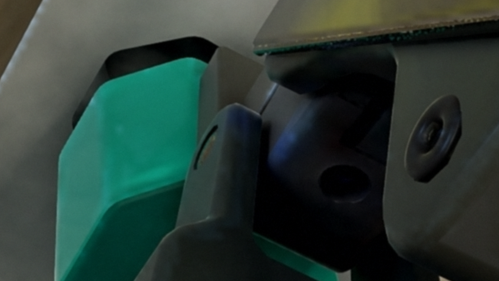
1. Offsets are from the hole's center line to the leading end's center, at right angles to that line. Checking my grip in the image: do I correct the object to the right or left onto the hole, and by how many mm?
Right, 0.6 mm
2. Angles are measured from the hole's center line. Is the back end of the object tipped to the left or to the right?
right
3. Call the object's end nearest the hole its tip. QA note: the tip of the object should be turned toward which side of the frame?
Right
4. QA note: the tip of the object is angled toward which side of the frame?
Left
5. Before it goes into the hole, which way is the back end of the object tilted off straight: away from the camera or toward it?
The back end is tilted 10° toward the camera.
